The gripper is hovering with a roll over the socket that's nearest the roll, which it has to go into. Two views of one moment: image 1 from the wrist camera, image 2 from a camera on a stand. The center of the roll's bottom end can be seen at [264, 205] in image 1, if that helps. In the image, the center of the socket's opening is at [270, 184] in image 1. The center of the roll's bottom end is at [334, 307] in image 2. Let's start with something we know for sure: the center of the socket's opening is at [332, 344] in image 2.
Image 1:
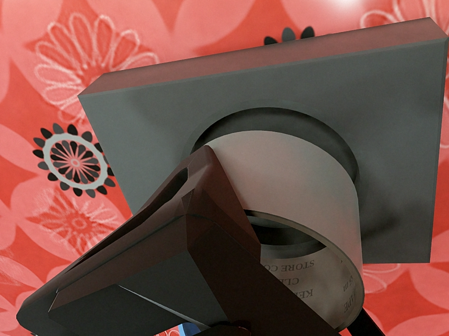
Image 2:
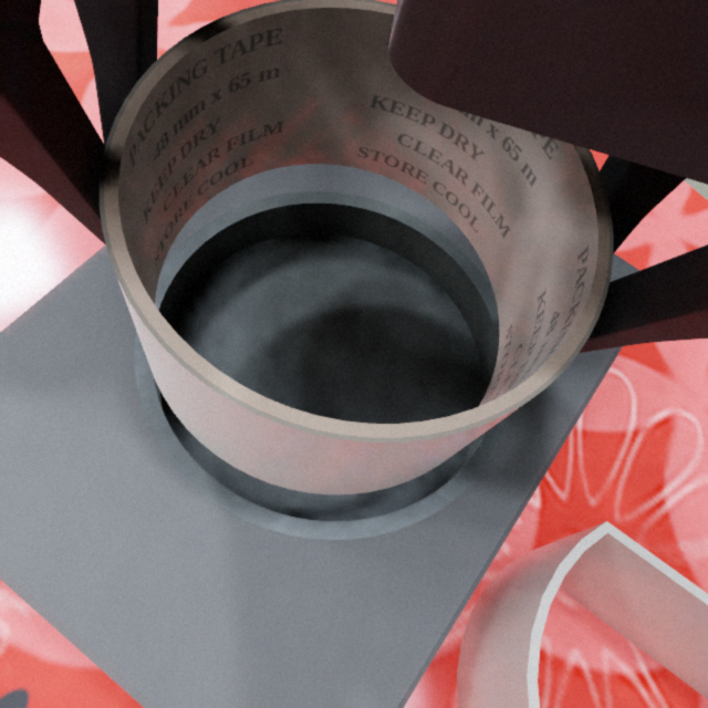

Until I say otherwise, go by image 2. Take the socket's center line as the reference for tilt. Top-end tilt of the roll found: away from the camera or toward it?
The top end is tilted 4° toward the camera.

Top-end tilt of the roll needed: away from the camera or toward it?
The top end needs tilting 4° away from the camera.

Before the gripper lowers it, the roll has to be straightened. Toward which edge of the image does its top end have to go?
Left

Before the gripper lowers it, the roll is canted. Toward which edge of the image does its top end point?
Right

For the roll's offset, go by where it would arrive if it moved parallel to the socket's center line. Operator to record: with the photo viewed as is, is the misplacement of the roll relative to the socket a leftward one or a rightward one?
Leftward

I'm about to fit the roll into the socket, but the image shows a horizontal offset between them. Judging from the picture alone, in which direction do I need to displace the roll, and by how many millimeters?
Right, 2 mm.
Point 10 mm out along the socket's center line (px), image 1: [268, 197]
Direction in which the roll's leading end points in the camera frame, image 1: [0.21, -0.62, 0.76]
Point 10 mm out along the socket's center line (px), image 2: [337, 326]
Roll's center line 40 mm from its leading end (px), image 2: [365, 207]
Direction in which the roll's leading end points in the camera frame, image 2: [-0.16, 0.36, 0.92]
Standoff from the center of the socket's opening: 18 mm
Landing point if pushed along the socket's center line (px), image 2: [325, 342]
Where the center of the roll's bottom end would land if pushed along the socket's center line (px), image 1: [268, 182]
